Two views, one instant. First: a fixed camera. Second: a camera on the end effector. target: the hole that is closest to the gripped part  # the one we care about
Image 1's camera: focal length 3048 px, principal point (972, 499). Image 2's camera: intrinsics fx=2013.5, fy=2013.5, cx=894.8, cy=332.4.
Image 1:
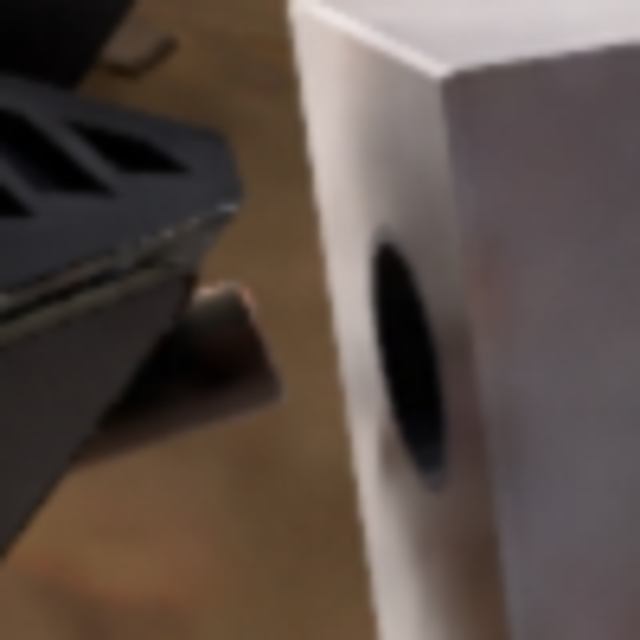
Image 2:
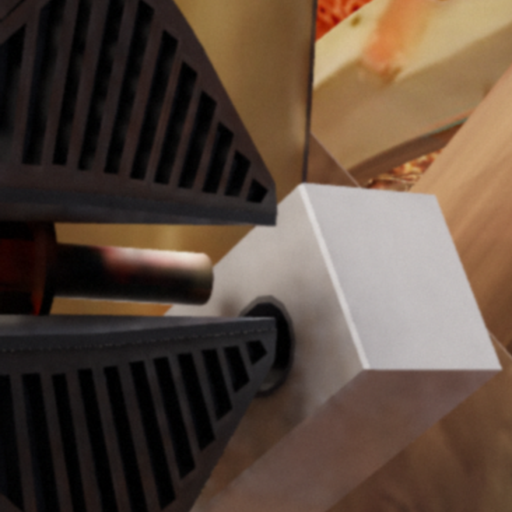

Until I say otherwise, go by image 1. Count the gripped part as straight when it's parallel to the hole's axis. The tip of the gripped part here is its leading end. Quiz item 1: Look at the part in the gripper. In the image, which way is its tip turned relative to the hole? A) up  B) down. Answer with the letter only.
A
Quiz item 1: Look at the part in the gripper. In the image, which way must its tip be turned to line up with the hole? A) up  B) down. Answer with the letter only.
B
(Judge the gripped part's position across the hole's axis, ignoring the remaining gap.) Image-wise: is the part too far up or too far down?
Too far up
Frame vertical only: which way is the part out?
Toward the top
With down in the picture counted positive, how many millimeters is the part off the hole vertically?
-2.0 mm
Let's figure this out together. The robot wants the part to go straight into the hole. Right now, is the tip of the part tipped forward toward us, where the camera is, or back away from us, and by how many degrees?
Forward toward us, 12 degrees.
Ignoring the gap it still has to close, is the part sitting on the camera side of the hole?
No
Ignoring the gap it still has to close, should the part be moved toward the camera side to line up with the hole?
Yes
